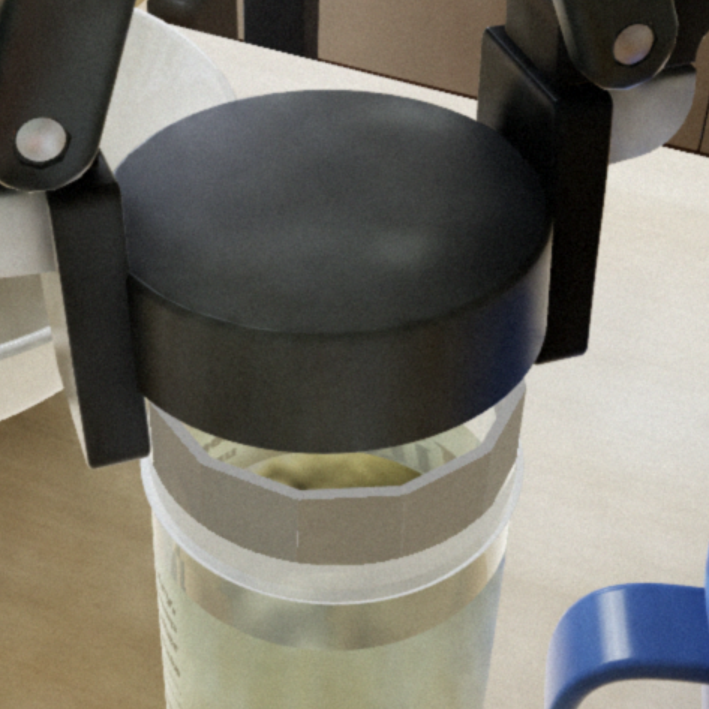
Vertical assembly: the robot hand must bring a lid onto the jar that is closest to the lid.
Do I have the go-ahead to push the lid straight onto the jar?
Not yet. Swing the lid's rear end 2.1 degrees right and 3.8 degrees toward the camera, pivoting on its lower end. Move the lid 1.2 mm right and 1.5 mm toward the camera. Then guide it straight on.
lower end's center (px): (328, 307)
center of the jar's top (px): (336, 360)
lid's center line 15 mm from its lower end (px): (326, 199)
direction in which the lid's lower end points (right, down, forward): [-0.02, 0.82, 0.58]
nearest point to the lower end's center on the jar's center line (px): (338, 316)
